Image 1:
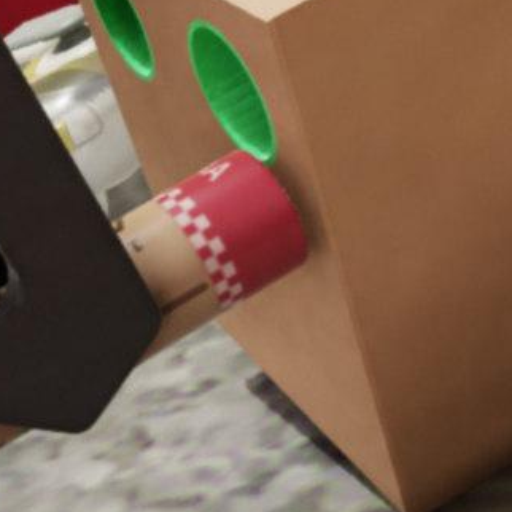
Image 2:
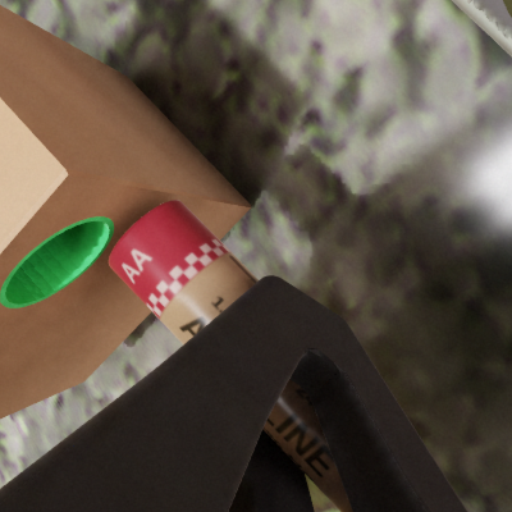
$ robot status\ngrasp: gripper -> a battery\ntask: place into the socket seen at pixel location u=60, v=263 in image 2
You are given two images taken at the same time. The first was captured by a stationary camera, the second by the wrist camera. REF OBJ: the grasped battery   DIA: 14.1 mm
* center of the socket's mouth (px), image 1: (230, 94)
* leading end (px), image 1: (280, 201)
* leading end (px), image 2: (140, 227)
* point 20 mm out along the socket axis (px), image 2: (158, 373)
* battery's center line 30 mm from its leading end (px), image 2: (282, 375)
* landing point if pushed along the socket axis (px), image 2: (134, 220)
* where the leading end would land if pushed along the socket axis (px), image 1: (291, 194)
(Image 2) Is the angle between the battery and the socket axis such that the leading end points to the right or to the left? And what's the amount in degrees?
left, 1.2°
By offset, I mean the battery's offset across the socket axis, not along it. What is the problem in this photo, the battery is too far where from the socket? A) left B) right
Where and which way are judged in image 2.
B
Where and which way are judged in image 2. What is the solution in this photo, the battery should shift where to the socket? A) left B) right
A
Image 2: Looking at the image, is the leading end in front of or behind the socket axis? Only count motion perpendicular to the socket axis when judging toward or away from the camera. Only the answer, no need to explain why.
behind
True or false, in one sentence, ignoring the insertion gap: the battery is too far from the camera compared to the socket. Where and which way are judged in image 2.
True, it is too far from the camera.
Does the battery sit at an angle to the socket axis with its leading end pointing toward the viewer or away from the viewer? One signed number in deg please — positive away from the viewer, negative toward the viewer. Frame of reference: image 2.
-0.9
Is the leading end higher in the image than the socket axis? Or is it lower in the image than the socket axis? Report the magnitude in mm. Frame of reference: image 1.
lower, 12.5 mm
